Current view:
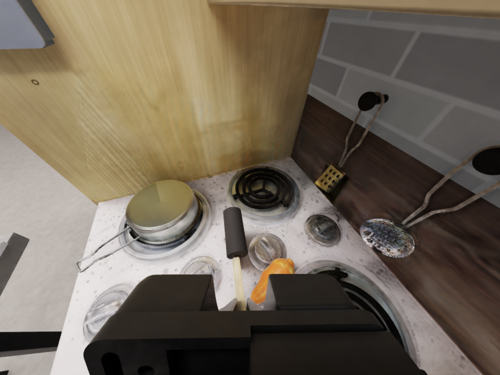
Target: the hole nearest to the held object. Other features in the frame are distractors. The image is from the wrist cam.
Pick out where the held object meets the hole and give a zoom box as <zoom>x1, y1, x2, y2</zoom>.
<zoom>180, 220, 280, 320</zoom>
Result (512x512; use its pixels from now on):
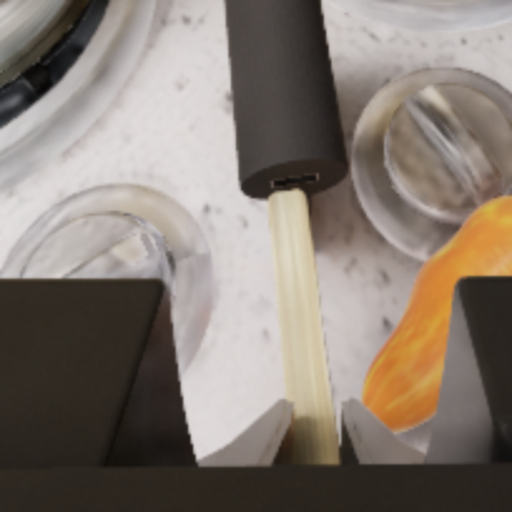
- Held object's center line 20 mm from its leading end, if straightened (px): (298, 302)
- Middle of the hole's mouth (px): (295, 180)
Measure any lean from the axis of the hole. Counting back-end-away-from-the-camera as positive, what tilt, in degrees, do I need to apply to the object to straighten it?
10 degrees
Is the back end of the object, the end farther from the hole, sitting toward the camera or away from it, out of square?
Toward the camera
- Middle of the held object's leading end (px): (285, 194)
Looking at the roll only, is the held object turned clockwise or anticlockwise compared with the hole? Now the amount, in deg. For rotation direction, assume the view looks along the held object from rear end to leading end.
Unclear from this view: probably between 24° clockwise and 6° anticlockwise. I'd look again from closer, or from another side.
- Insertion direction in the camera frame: [-0.18, -0.74, 0.65]
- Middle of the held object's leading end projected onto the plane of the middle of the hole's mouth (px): (284, 182)
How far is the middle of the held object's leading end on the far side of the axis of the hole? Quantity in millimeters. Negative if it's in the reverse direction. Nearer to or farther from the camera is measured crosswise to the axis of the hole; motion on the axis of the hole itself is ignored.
0
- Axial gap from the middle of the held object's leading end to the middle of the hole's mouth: 2 mm
